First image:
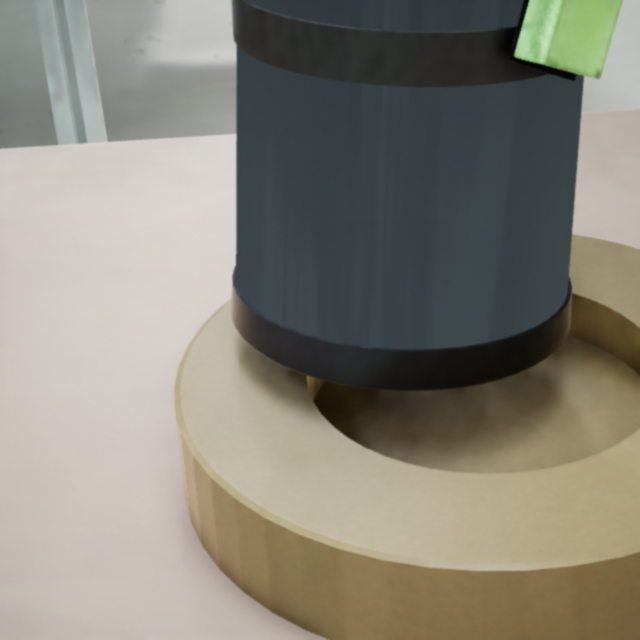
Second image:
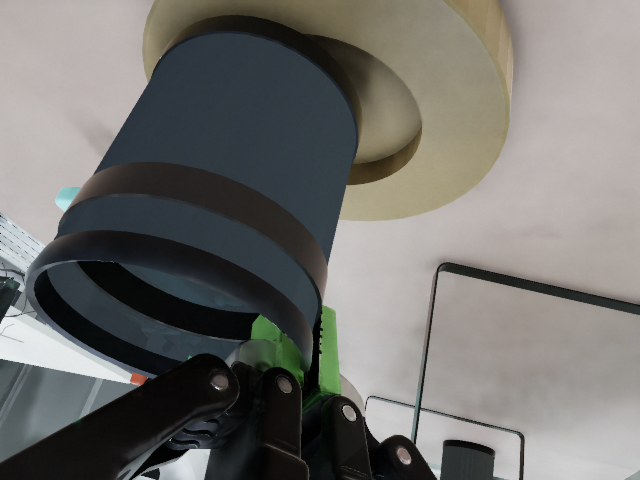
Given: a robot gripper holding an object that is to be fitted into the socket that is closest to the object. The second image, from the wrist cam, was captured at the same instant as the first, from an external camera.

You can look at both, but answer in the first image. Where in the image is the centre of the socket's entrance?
(484,367)
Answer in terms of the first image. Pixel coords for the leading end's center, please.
(399,315)
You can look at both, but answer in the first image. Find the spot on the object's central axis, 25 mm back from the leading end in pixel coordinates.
(403,217)
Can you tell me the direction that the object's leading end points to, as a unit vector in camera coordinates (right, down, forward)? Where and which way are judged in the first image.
[-0.01, 0.91, 0.42]
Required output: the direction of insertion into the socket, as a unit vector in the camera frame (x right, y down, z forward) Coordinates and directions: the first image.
[0.05, 0.86, 0.51]
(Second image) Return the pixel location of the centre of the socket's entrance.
(318,122)
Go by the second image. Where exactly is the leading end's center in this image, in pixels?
(260,111)
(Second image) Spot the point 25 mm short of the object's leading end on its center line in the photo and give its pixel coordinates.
(242,156)
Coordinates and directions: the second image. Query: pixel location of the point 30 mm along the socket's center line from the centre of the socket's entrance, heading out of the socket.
(299,180)
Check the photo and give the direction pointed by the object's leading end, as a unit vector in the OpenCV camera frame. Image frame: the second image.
[0.19, -0.79, 0.58]
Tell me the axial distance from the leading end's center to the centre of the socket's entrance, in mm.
7.7 mm
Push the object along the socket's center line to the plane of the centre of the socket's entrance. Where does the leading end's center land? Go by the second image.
(265,97)
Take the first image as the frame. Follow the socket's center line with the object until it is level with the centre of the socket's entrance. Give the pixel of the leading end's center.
(400,342)
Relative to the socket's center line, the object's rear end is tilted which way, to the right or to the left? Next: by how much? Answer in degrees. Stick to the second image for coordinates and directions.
0 degrees
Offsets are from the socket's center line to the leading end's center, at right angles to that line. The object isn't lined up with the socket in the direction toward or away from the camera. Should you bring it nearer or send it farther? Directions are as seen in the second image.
Farther
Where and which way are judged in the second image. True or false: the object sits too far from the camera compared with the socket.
False
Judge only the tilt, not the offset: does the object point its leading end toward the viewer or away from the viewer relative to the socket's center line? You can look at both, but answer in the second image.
away
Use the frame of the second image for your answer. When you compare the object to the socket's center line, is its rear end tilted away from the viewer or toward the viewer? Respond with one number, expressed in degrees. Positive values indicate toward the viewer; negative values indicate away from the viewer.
7
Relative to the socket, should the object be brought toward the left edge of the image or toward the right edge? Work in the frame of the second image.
It should be brought toward the right edge.
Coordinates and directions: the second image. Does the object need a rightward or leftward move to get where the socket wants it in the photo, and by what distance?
Rightward, 22.9 mm
